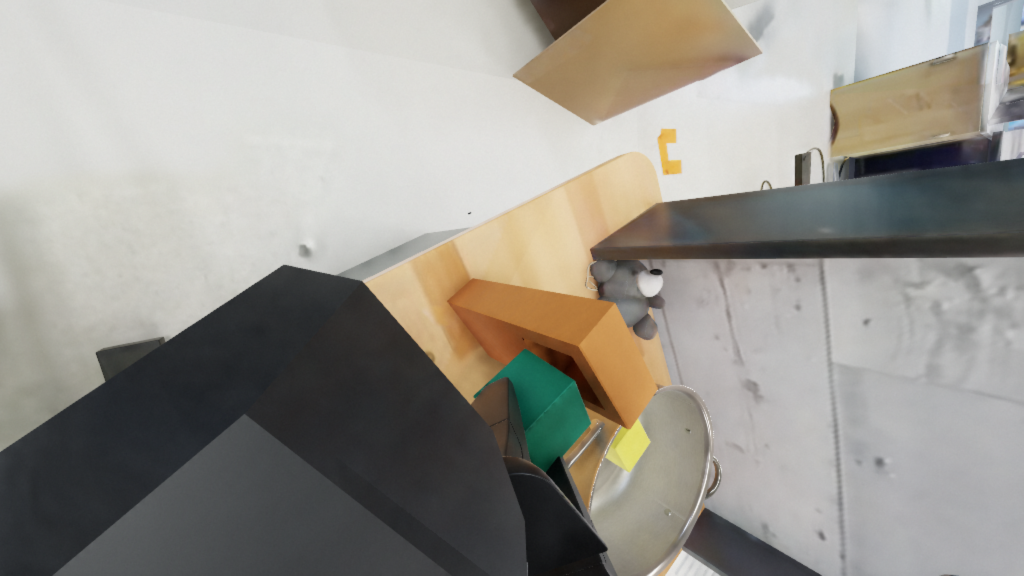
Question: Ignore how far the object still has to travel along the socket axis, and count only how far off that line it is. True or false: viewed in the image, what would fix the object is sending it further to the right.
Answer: False

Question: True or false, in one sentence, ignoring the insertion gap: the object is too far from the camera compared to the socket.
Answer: True, it is too far from the camera.

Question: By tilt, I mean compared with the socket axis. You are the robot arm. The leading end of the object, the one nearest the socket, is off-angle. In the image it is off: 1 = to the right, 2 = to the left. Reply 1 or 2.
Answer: 1

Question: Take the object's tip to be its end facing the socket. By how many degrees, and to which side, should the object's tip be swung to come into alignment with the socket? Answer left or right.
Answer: 4 degrees, left
